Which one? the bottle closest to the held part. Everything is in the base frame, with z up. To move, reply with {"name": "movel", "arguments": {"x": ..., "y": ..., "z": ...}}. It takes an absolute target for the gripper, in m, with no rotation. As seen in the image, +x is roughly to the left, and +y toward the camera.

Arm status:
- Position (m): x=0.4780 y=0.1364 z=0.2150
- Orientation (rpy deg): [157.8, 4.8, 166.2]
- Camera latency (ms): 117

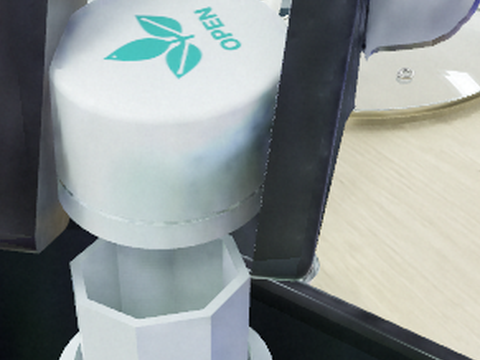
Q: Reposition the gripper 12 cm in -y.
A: {"name": "movel", "arguments": {"x": 0.4780, "y": 0.0164, "z": 0.2150}}
